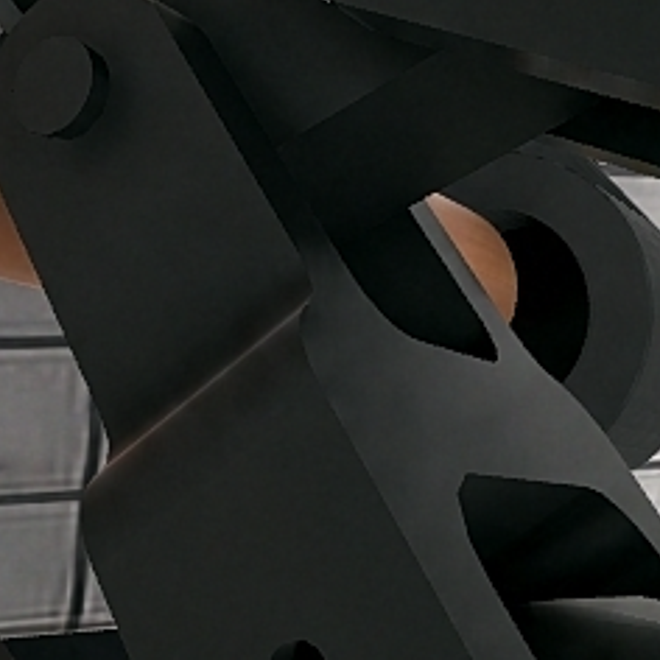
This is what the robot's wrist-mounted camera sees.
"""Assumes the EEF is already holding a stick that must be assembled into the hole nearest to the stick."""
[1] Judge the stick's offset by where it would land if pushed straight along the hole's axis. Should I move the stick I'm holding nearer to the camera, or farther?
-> I should move it nearer.
